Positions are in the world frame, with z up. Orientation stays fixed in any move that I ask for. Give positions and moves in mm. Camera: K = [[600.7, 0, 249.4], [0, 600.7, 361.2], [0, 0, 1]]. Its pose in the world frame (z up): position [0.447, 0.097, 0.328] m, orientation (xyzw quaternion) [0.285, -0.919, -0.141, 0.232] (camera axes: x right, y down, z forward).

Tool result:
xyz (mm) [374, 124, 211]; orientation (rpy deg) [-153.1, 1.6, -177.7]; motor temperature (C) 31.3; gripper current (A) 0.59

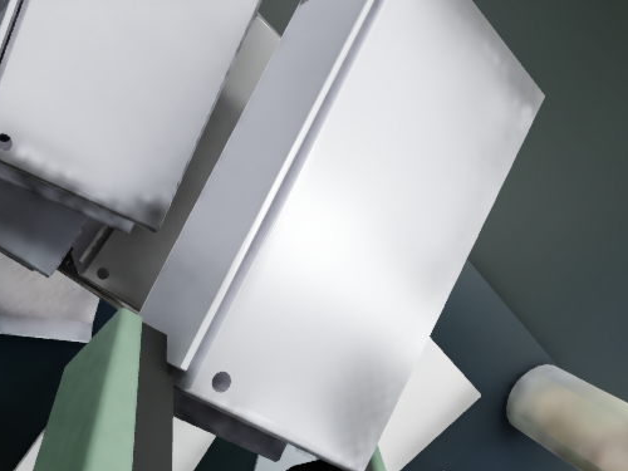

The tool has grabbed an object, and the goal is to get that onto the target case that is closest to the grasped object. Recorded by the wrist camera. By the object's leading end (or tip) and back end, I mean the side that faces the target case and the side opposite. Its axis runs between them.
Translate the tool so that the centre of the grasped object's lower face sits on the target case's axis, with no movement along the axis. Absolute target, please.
[374, 124, 211]
